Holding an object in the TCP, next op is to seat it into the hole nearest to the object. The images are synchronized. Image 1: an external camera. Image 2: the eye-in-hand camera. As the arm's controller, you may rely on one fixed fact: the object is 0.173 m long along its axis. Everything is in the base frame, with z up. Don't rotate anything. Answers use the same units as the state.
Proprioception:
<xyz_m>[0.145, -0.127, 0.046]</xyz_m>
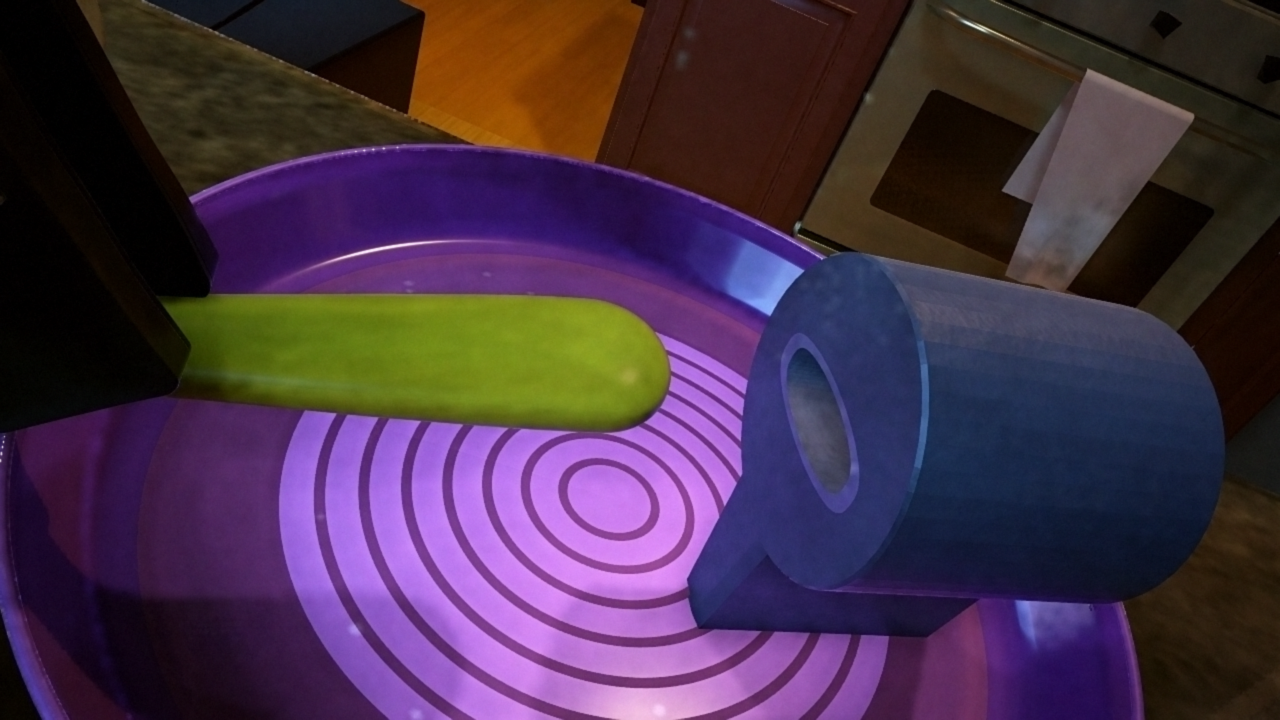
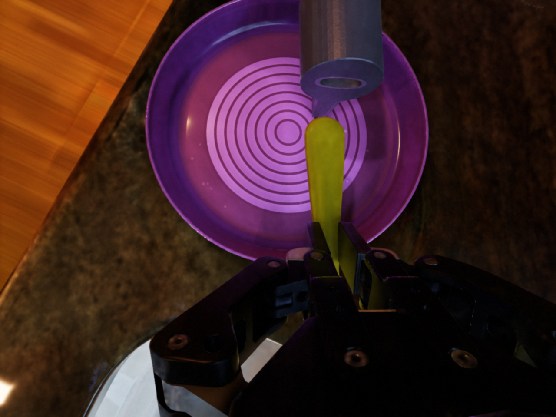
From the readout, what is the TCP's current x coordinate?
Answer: 0.145 m
